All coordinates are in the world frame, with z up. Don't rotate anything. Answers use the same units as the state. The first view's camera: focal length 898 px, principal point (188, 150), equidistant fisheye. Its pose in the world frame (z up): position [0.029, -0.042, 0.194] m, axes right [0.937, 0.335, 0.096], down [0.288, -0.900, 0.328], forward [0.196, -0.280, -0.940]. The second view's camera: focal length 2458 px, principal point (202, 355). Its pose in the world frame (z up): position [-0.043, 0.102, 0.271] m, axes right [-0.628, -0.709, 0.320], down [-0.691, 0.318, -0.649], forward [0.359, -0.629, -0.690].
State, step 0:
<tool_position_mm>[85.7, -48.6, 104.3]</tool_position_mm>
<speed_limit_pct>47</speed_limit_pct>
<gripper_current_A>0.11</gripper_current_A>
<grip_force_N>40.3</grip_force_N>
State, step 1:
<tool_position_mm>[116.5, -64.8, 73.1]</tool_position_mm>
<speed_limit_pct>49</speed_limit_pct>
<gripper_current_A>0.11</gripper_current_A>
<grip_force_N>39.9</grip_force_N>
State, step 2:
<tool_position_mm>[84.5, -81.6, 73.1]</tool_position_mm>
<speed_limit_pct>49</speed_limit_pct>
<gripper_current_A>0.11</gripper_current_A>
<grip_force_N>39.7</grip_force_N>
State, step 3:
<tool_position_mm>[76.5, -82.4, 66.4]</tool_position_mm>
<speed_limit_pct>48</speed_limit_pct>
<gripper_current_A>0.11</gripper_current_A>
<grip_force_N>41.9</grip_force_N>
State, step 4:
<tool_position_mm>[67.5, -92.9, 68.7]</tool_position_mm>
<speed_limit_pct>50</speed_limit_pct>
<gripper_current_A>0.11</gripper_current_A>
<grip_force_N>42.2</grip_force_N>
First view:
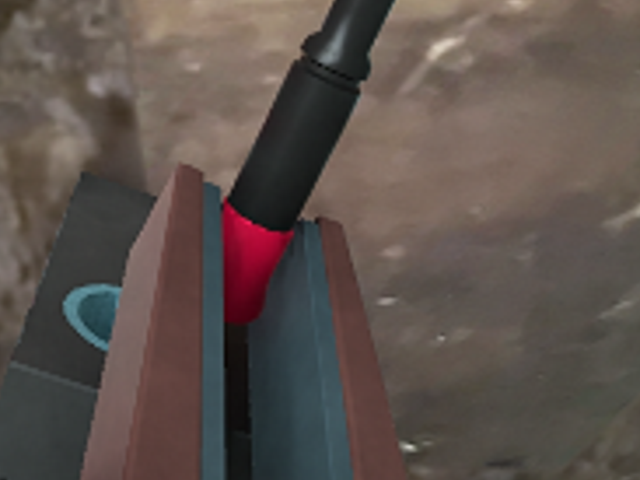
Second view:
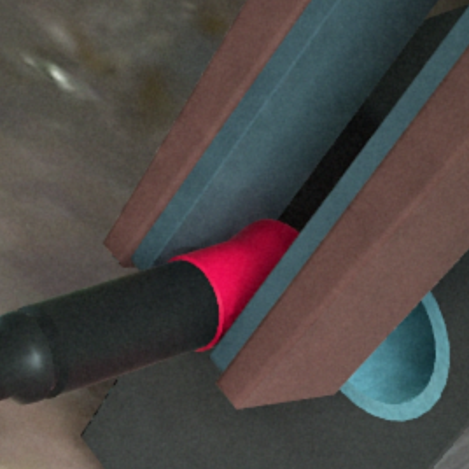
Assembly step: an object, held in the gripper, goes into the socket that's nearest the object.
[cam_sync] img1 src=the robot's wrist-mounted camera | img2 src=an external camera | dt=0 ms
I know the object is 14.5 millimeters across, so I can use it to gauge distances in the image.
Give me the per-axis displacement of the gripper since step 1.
[-49.0, -28.1, -4.4]
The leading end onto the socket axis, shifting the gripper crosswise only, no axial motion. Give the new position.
[57.8, -92.9, 62.6]
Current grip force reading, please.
42.2 N
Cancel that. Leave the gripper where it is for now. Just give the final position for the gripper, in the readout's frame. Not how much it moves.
[67.5, -92.9, 68.7]
